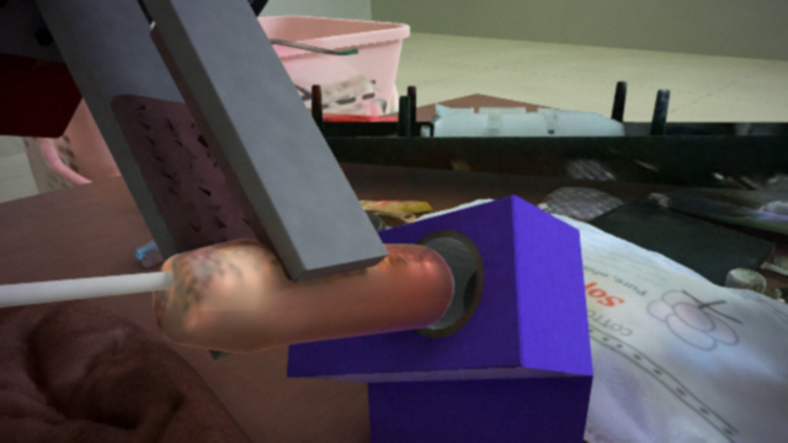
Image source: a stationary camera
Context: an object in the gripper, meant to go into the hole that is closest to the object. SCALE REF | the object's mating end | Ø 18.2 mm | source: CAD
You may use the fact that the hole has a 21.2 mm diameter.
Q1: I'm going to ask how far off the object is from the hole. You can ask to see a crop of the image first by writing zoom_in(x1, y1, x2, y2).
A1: zoom_in(200, 83, 560, 443)
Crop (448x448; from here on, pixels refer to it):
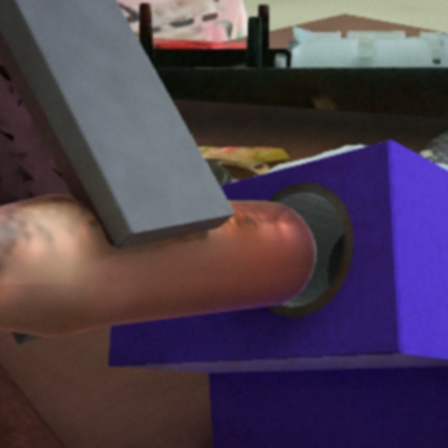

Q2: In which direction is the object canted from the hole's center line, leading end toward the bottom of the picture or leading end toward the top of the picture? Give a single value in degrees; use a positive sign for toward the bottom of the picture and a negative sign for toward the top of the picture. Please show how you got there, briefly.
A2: Leading end at (290,251)
50 mm back along its center line: (60,268)
If it were straight, that would be at (55,187)
The difference has a component of 75.6 px toward the bottom of the picture
At about 7.75 px/mm, that's 75.6 / 7.75 = 9.8 mm
Its rear end leans asin(9.8 / 50) = 11° that way, so its leading end points toward the top of the picture
Answer: -11

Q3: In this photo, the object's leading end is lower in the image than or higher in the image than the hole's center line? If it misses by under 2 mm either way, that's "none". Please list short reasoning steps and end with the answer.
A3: Leading end at (290,251), hole at (296,248)
Gap along the axis ≈ 1.7 mm
Pushed straight in, it lands at (295,253)
Its miss has a component of 4.8 px toward the bottom of the picture
Scale that way ≈ 5.43 px/mm
Offset = 4.8 / 5.43 = 0.9 mm
Answer: none

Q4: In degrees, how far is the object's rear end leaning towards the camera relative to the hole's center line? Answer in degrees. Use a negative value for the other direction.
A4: 6

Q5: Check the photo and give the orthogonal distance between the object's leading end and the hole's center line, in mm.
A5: 0.9 mm
